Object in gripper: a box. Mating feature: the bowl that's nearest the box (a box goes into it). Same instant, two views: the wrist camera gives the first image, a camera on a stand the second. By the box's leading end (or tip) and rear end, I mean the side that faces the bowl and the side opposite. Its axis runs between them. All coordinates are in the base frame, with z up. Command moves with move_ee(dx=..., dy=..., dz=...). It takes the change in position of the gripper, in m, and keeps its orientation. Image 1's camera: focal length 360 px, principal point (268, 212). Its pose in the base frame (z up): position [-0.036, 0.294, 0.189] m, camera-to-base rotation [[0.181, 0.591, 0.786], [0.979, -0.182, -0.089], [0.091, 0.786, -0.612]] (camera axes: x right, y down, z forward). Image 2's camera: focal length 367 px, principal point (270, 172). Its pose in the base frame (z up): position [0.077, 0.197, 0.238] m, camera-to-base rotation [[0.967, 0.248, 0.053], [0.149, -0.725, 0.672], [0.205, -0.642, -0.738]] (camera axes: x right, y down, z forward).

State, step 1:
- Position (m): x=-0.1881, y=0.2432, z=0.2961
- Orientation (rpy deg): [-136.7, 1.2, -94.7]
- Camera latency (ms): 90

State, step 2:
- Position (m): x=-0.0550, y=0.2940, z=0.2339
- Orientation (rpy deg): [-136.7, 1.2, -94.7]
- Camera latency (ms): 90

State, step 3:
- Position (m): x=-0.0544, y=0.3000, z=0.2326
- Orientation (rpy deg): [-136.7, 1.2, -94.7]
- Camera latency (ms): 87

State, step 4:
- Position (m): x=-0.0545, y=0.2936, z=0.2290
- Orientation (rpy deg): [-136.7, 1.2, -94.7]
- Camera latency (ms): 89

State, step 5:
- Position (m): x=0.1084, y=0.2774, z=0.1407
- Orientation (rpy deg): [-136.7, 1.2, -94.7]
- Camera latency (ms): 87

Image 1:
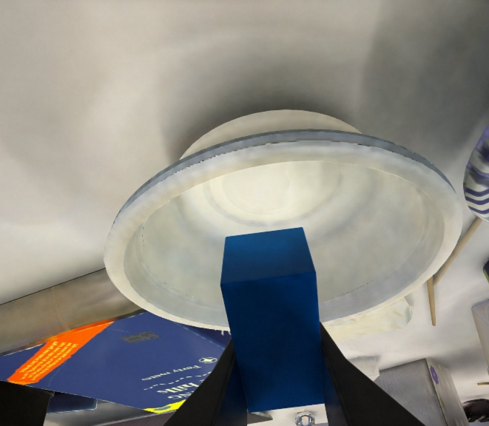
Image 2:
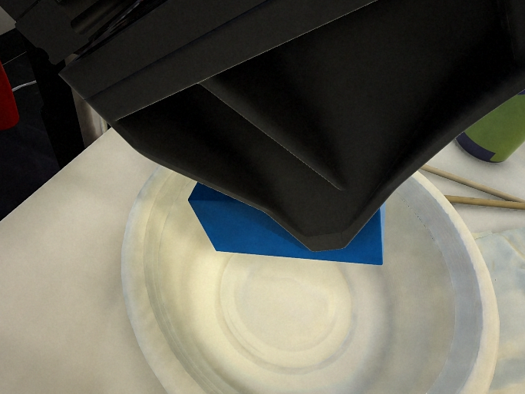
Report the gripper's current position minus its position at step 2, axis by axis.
x=0.1634, y=-0.0166, z=-0.0932

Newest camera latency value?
87 ms
